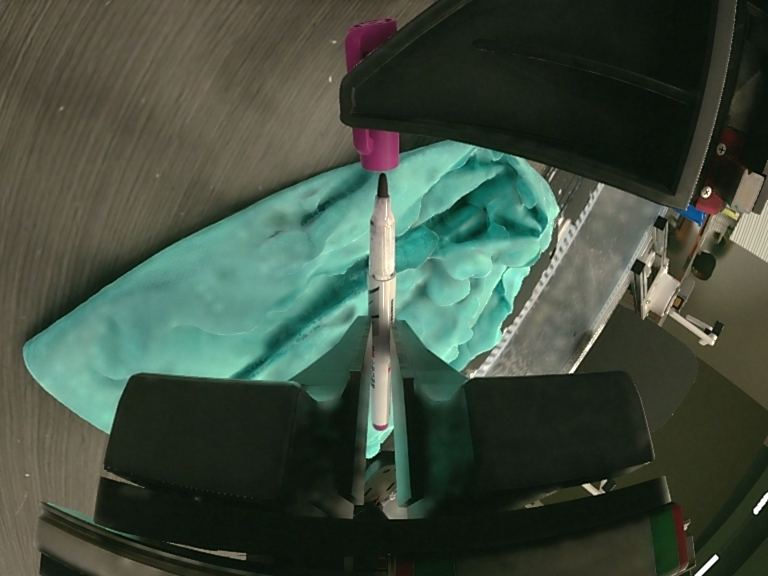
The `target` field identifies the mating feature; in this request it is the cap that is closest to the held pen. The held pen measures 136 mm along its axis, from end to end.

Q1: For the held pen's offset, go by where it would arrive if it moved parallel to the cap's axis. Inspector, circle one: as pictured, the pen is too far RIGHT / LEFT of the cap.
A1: Right

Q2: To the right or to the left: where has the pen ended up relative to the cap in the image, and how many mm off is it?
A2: To the right, 0.7 mm

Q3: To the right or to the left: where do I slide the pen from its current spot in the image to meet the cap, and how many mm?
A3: To the left, 0.7 mm

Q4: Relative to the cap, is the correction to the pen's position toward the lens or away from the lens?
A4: Toward the lens

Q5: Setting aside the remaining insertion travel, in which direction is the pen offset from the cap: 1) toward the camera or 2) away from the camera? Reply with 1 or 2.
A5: 2

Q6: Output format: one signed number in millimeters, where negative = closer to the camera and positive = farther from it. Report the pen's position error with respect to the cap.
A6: 2.8

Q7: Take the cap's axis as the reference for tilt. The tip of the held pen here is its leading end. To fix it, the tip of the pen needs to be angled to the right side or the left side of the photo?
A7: It needs to be angled to the left side.

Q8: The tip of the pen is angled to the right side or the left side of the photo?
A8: It is angled to the right side.

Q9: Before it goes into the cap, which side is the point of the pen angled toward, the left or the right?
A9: It's angled toward the right.
